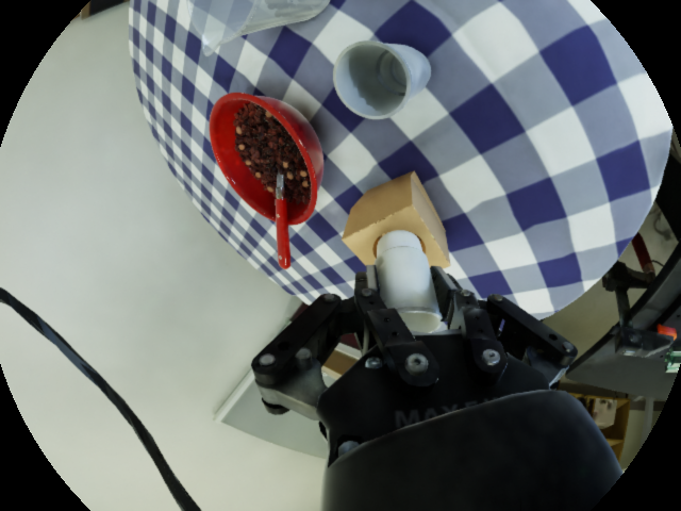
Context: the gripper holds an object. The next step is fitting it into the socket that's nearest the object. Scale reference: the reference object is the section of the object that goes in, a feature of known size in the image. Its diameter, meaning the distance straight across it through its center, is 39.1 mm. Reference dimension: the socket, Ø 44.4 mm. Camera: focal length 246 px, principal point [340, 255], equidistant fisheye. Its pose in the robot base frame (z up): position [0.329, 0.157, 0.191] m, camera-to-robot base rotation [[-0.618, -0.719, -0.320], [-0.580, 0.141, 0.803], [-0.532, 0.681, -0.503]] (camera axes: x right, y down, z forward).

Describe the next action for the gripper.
Tilt the object's rear end 8° left and 8° to the near side, pivoting on its leading end. Move the object 15 mm to the far side. Then push it straight in.
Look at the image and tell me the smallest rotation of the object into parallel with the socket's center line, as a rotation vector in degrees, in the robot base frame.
[-2, 10, 3]
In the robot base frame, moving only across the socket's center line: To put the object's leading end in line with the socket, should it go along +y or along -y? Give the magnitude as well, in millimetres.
8 mm +y
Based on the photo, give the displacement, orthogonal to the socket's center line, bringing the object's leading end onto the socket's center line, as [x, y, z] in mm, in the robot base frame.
[-13.0, 7.7, 0.9]
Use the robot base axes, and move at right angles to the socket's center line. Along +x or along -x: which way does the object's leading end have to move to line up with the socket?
-x
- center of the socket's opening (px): [399, 251]
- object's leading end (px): [398, 242]
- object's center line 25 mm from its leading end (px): [401, 268]
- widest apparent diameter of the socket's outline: 53 px
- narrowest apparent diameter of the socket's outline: 40 px
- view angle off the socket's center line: 42°
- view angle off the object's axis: 48°
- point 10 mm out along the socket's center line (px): [398, 259]
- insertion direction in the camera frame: [0.20, -0.69, 0.70]
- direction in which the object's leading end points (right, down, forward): [0.06, -0.78, 0.63]
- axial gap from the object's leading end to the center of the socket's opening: 7 mm
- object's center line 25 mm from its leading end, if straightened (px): [396, 265]
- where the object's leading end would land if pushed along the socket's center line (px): [398, 237]
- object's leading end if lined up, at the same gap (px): [399, 256]
